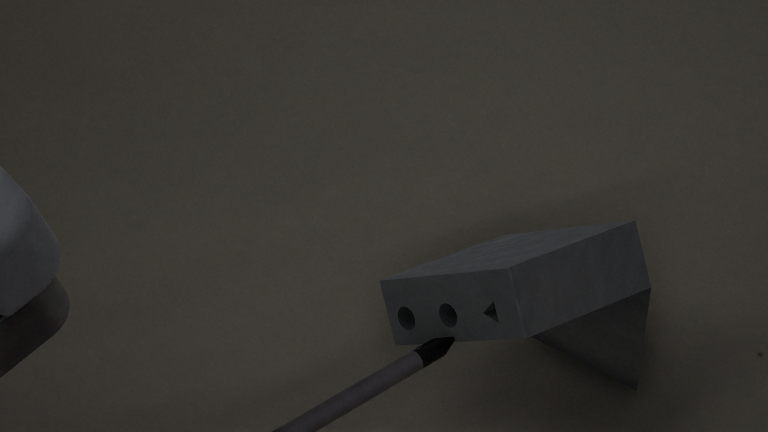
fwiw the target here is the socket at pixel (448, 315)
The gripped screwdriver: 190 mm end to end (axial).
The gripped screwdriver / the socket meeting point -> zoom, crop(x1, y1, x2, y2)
crop(340, 240, 520, 420)
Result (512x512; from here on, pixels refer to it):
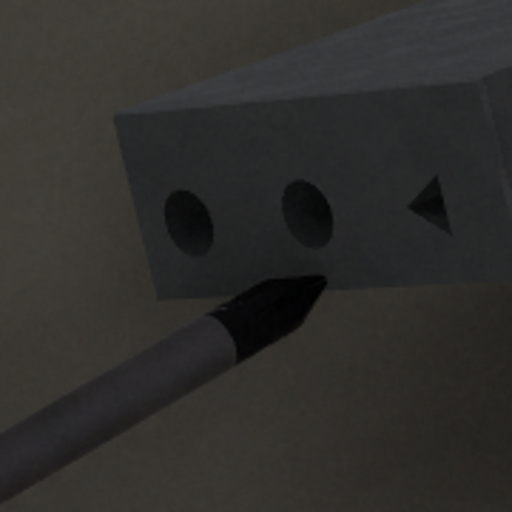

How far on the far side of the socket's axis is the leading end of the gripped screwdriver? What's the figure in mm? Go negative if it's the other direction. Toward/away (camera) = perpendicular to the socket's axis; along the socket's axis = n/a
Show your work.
Leading end at (323, 279), socket at (307, 214)
Gap along the axis ≈ 1.8 mm
Pushed straight in, it lands at (339, 273)
Its miss has a component of 8.0 px nearer to the camera
Scale that way ≈ 8.0 px/mm
Offset = 8.0 / 8.0 = 1.0 mm
=> -1.0

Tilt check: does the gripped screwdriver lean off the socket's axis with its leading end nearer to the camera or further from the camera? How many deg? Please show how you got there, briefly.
If it were straight, the gripped screwdriver would be seen about 49° from end-on
It's seen about 58° from end-on
Its tail end leans 58 - 49 = 9° further from the camera, so its leading end points nearer to the camera
=> nearer, 9°

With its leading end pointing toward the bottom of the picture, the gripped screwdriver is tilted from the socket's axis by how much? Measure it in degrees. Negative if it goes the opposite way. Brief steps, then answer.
Leading end at (323, 279)
30 mm back along its center line: (42, 442)
If it were straight, that would be at (51, 387)
The difference has a component of 48.3 px toward the bottom of the picture
At about 12.82 px/mm, that's 48.3 / 12.82 = 3.8 mm
Its tail end leans asin(3.8 / 30) = 7° that way, so its leading end points toward the top of the picture
=> -7
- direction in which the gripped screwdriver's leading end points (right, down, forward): [0.75, -0.39, 0.53]
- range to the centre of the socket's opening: 48.2 cm
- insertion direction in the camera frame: [0.73, -0.24, 0.64]
